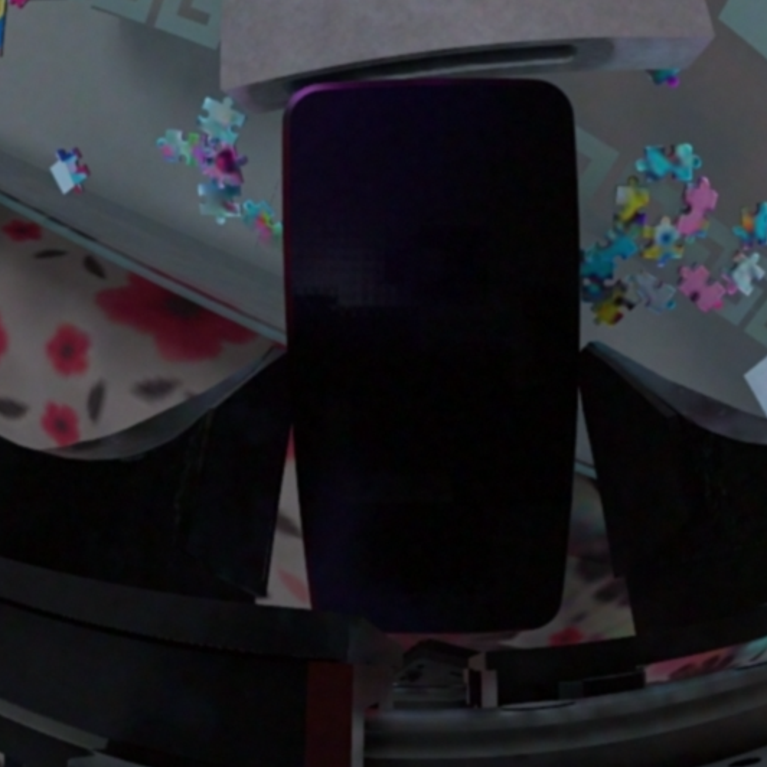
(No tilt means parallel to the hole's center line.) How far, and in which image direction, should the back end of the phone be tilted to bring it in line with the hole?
4° to the right

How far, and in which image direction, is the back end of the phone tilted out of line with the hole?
4° to the left

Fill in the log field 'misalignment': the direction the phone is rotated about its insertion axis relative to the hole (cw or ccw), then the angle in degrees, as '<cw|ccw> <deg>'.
cw 7

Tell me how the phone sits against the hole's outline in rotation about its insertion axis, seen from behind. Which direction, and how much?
Clockwise, 7 degrees

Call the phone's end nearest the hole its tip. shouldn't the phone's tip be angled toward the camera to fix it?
no

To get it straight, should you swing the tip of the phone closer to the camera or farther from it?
farther

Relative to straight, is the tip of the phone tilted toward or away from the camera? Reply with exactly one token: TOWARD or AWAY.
TOWARD
